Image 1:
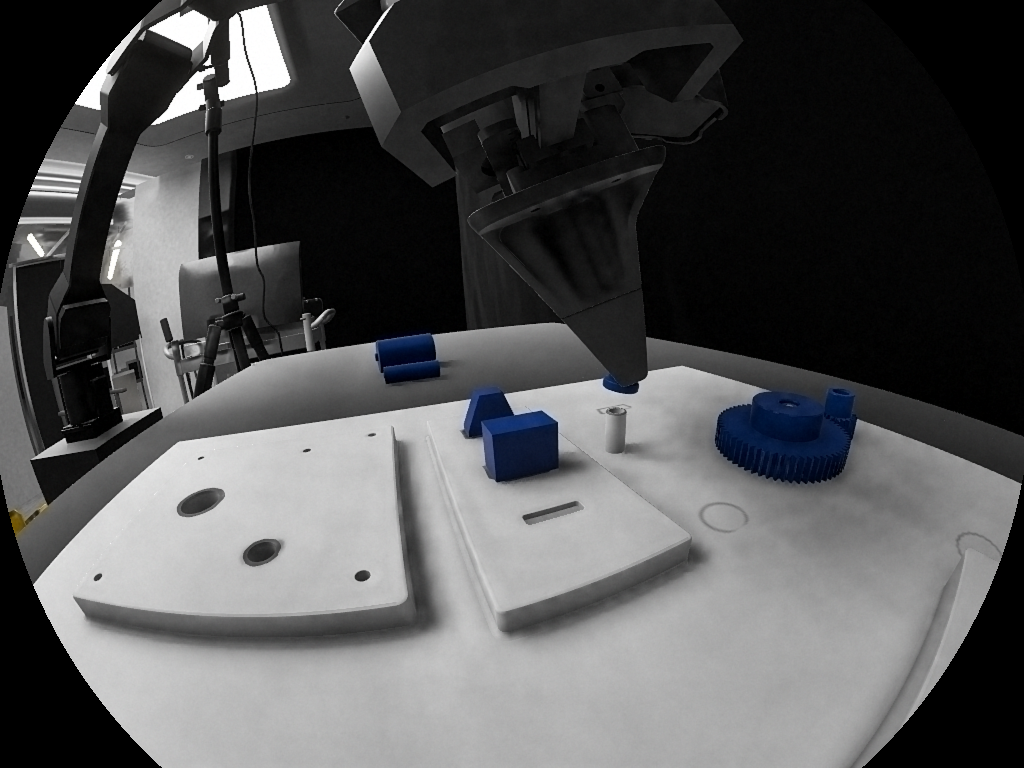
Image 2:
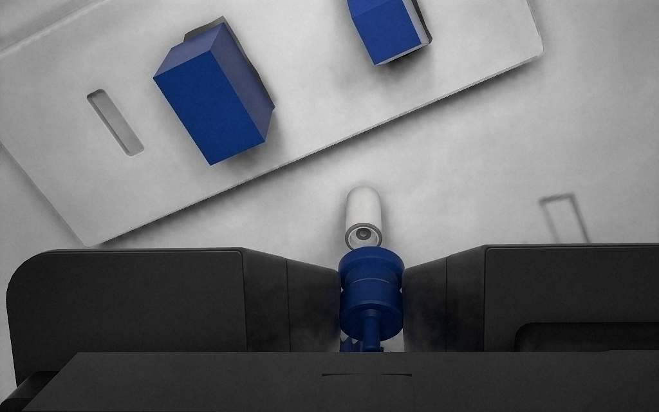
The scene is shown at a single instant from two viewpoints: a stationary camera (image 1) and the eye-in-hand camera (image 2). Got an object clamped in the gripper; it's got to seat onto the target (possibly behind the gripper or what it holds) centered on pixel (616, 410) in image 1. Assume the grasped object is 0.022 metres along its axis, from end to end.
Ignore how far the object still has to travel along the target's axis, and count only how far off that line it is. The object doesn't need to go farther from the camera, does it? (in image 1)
No, it doesn't.

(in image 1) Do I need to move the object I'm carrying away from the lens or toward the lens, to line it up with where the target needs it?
I need to move it toward the lens.

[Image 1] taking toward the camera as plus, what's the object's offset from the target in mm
-2.0 mm

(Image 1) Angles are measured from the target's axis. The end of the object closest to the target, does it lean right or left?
It leans left.

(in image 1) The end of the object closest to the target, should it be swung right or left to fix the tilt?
It should be swung right.

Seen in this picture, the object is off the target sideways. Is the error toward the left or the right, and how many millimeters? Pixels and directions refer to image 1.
Toward the right, 1.3 mm

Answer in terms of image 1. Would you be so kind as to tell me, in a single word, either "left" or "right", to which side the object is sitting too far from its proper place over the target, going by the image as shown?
right

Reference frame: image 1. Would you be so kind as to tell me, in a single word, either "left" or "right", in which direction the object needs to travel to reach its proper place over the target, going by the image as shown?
left
